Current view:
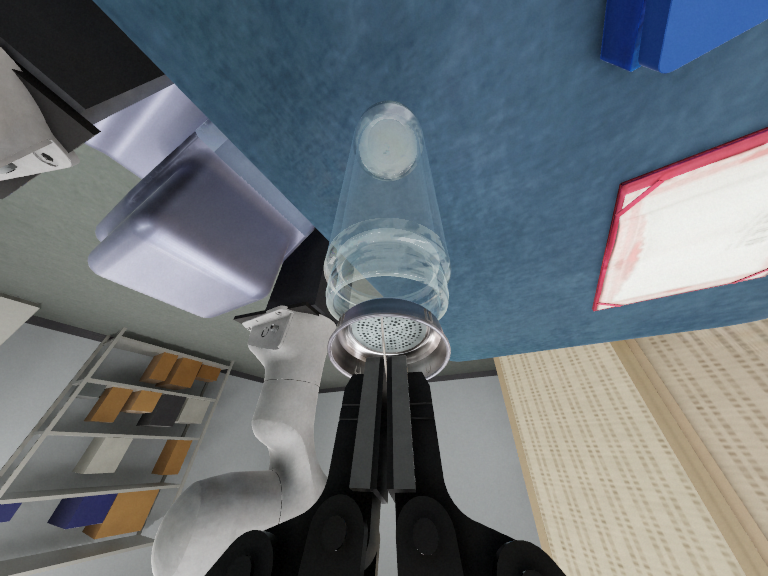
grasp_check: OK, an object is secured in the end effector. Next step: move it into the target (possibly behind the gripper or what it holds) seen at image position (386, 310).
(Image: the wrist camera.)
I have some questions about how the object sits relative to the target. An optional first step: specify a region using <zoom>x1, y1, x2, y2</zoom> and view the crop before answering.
<zoom>290, 210, 500, 420</zoom>
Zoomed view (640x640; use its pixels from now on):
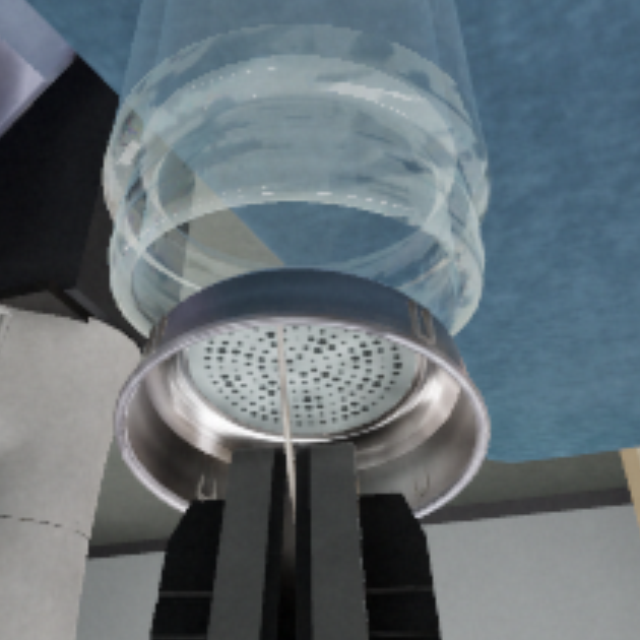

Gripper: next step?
Tilt the object's tail end 15° farther from the camera, pivoting on its leading end. Shift the object 0.12 cm left and 0.25 cm closer to the camera. Then guide it straight in.

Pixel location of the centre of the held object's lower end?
[302, 364]

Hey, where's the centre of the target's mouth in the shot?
[295, 305]

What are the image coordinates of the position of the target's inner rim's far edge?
[295, 374]

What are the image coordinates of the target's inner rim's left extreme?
[132, 303]

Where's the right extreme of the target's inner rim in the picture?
[459, 307]

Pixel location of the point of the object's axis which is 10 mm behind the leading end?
[300, 417]

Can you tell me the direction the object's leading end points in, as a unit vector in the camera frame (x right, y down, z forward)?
[0.04, -0.63, 0.77]

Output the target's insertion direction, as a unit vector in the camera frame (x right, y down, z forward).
[0.02, -0.81, 0.58]

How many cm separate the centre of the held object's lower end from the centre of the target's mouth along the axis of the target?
0.91 cm

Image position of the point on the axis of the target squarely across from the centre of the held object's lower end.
[294, 356]

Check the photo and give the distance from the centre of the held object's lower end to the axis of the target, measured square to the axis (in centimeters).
0.27 cm
